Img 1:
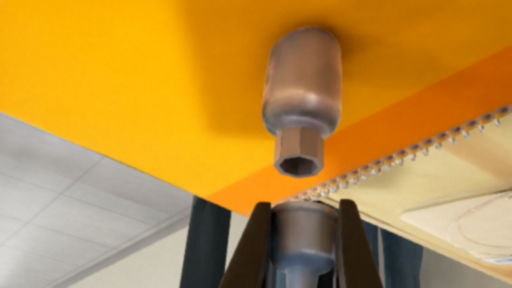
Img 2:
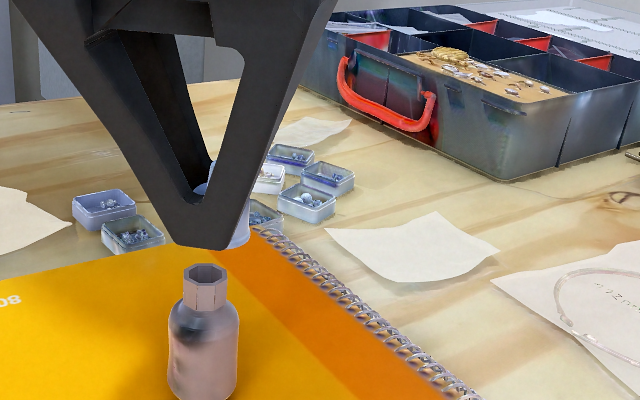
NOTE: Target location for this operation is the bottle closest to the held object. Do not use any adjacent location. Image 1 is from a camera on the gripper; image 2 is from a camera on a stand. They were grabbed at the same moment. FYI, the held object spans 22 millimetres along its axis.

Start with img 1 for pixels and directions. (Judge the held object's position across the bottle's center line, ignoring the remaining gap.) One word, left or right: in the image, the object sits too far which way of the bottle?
right
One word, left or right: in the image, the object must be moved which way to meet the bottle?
left
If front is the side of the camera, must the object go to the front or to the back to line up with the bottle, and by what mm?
To the front, 2.7 mm.
